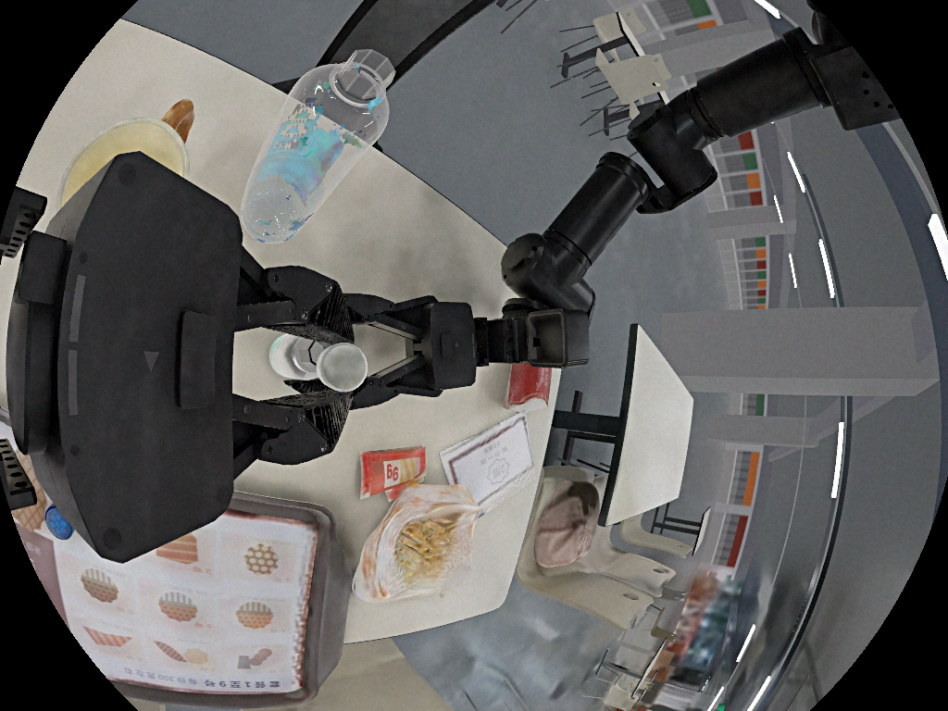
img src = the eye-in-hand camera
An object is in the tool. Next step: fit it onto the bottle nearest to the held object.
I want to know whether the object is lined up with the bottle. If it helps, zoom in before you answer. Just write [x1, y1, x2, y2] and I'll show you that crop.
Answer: [290, 310, 400, 420]
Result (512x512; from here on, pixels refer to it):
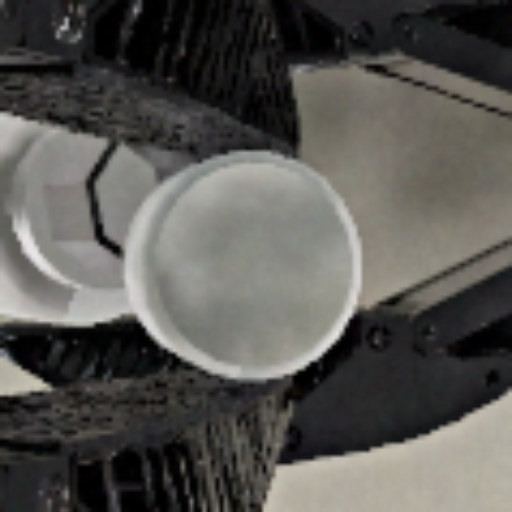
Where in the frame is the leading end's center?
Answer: (222, 264)
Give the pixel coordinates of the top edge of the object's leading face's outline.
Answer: (219, 162)
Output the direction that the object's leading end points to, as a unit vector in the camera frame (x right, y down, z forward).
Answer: [-0.53, 0.03, 0.85]
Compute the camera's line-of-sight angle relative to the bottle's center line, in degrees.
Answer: 19.1
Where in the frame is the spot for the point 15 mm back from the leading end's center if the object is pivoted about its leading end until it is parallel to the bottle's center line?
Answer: (265, 265)
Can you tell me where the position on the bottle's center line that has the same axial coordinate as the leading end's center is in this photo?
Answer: (192, 194)
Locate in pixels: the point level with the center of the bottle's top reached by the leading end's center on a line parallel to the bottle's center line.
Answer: (184, 263)
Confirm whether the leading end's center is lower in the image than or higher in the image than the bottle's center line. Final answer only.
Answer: lower
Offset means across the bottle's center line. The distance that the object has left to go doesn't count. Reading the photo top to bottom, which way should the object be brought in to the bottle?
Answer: Toward the top
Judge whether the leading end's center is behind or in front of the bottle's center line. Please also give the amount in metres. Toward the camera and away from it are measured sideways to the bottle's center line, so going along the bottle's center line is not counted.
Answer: 0.0040 m behind
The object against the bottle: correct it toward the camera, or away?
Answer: toward the camera
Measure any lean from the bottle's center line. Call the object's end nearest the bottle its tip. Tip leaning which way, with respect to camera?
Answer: Away from the camera.
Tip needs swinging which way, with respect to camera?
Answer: Toward the camera.
